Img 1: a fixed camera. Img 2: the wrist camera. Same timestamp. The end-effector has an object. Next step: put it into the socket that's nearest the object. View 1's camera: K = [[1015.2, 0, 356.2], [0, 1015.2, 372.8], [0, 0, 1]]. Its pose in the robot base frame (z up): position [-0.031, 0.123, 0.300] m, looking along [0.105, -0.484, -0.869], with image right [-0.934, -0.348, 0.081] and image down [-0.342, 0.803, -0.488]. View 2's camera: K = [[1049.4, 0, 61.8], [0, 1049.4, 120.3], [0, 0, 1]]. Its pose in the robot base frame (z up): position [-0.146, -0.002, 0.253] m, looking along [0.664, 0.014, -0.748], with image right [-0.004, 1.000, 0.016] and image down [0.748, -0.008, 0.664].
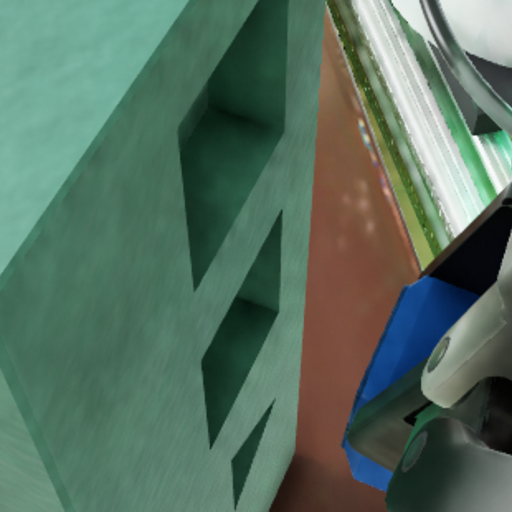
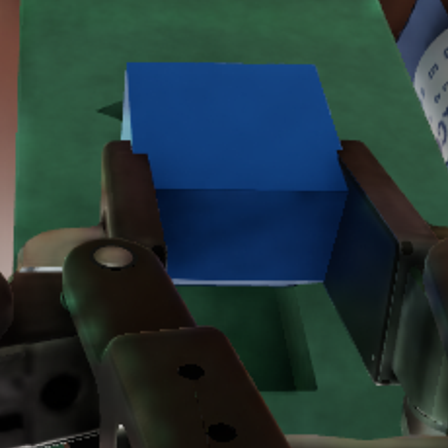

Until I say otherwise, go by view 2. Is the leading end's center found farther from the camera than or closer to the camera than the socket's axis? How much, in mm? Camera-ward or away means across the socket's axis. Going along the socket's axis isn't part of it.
3.8 mm closer

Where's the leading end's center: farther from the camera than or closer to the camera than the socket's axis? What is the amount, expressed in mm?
3.8 mm closer

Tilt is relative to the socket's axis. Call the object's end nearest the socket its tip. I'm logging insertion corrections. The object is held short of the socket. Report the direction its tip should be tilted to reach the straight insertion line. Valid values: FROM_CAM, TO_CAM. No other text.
FROM_CAM

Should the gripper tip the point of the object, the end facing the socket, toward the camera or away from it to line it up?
Away from it
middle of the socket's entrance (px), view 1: [245, 333]
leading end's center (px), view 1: [371, 367]
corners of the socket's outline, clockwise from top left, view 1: [282, 207], [279, 312], [210, 451], [200, 361]
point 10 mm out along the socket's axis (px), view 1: [291, 350]
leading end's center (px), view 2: [216, 230]
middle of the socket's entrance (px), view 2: [202, 309]
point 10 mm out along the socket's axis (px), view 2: [207, 275]
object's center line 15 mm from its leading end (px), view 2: [226, 163]
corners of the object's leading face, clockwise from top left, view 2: [132, 175], [284, 177], [311, 291], [140, 289]
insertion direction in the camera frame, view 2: [0.00, 0.75, 0.66]
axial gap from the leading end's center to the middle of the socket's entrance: 26.3 mm
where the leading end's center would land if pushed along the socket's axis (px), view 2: [202, 325]
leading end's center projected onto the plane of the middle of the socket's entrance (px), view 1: [245, 321]
